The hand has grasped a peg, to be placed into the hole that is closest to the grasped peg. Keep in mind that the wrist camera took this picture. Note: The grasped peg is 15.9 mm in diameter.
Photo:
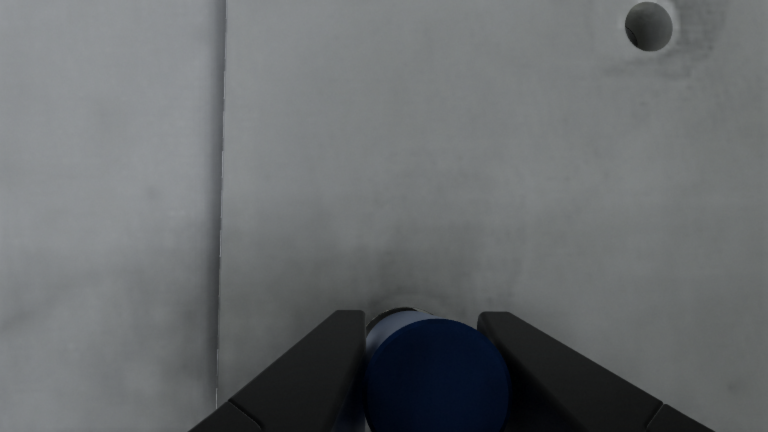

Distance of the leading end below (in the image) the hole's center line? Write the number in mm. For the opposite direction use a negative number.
-0.2
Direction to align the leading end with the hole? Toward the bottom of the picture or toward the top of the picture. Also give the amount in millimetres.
Down, 0.2 mm
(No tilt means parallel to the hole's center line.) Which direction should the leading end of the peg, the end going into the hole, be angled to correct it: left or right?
left
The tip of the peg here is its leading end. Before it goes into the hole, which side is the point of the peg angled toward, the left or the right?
It's angled toward the right.
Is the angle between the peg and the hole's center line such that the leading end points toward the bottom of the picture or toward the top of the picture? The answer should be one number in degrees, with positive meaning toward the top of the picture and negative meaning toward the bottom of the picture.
-2
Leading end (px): (409, 359)
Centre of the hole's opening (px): (405, 359)
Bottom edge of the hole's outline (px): (405, 411)
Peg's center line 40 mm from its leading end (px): (430, 385)
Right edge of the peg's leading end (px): (457, 358)
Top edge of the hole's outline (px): (405, 307)
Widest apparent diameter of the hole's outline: 104 px
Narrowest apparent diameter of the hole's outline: 101 px
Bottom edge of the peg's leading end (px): (409, 408)
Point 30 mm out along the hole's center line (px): (446, 385)
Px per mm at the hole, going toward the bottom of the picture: 6.0
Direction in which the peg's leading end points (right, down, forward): [-0.03, 0.10, 0.99]
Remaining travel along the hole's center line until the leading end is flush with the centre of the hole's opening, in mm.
Unclear from nearly end-on: roughly 0 to 12 mm. A look from the side would settle it.
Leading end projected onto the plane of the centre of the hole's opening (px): (407, 357)
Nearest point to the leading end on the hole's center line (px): (408, 360)
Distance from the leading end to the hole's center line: 0.4 mm
